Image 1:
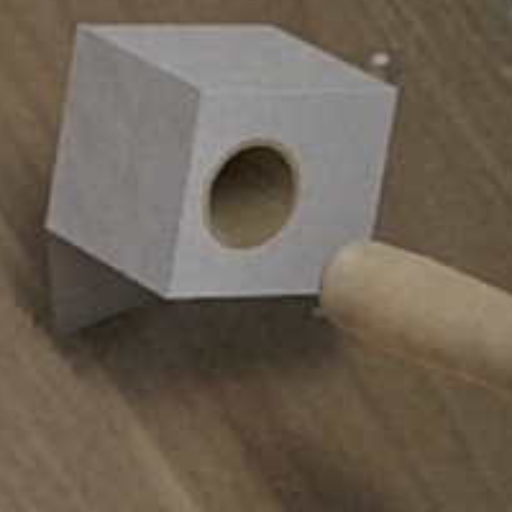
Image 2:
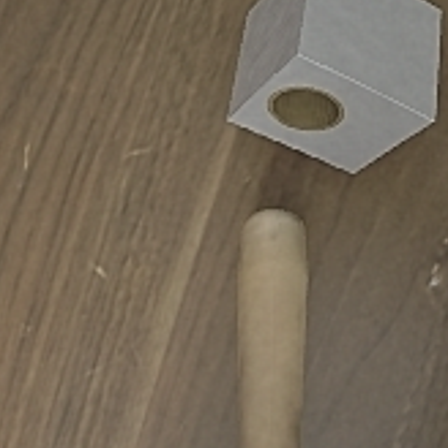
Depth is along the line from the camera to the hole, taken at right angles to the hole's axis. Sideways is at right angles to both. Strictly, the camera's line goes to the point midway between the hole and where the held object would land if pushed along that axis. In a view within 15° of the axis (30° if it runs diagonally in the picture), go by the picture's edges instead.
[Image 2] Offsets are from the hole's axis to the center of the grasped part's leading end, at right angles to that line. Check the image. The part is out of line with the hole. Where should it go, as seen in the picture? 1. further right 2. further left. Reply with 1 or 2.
1

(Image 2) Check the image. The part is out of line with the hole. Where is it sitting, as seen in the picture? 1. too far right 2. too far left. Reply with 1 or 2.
2

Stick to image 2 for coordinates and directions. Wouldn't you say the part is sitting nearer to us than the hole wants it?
No

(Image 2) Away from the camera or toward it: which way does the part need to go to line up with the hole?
toward

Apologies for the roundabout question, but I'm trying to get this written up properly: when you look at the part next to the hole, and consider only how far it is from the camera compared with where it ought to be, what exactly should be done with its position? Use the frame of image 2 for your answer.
Move it closer to the camera

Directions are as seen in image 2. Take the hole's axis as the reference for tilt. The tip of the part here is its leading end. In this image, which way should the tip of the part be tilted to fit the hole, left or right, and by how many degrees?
Right, 7 degrees

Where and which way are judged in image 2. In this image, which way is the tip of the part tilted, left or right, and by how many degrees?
Left, 7 degrees
